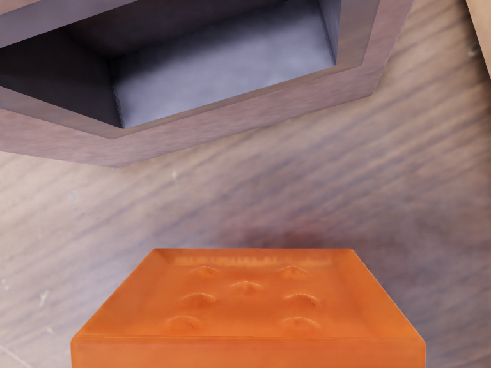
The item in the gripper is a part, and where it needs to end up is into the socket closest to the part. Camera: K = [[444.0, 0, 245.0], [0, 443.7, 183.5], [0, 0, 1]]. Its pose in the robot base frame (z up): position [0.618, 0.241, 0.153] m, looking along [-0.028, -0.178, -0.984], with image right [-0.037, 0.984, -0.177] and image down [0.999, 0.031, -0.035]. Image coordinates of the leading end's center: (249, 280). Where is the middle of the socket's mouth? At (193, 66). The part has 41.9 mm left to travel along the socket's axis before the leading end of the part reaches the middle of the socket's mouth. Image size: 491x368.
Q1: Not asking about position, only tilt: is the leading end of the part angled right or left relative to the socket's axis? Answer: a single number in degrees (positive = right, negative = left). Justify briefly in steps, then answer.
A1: Leading end at (249, 280)
10 mm back along its center line: (249, 326)
If it were straight, that would be at (261, 328)
The difference has a component of 11.0 px left
At about 4.85 px/mm, that's 11.0 / 4.85 = 2.3 mm
Its tail end leans asin(2.3 / 10) = 13° that way, so its leading end points right
So: 13
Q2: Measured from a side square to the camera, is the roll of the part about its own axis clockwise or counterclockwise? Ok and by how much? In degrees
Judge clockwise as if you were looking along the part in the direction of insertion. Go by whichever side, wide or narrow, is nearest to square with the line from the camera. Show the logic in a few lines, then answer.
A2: Across its leading end, its midline runs from (121, 279) to (380, 280)
Square to the camera, that would run from (120, 280) to (379, 279)
So it's rolled about 1° counterclockwise
So: Counterclockwise, 1 degree
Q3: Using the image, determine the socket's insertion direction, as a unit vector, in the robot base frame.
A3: [-0.96, -0.28, 0.00]
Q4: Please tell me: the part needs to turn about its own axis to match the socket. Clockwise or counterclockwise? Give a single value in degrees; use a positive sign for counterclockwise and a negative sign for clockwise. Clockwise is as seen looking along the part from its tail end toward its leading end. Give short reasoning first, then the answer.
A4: Across its leading end, its midline runs from (121, 279) to (380, 280)
Matched to the socket, that would run from (126, 274) to (383, 286)
So it's rolled about 7° clockwise
So: 7
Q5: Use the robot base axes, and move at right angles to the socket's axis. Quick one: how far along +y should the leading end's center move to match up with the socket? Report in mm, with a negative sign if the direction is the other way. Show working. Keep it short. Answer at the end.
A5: Move right ≈ -0.6 mm, along [-0.28, 0.94, -0.21]
Move farther from the camera ≈ -13.1 mm, along [0.06, -0.20, -0.98]
y: -0.6 × 0.94 + -13.1 × -0.2 = 2.1 mm
So: 2.1
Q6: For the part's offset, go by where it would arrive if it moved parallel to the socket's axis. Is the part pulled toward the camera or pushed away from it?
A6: pushed
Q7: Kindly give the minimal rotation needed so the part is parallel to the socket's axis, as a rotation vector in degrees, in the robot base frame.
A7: [3, -9, 15]
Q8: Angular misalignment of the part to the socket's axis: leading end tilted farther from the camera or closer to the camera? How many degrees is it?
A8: Closer, 12 degrees
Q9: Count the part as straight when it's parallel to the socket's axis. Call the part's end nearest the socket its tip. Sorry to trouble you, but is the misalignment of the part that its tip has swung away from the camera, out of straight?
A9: No
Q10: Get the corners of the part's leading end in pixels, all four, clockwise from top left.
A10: (151, 246), (353, 247), (429, 341), (66, 338)
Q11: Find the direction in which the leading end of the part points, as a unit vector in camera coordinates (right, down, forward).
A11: [-0.01, -0.99, -0.12]
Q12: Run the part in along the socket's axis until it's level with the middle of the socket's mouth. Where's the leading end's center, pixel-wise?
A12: (201, 87)
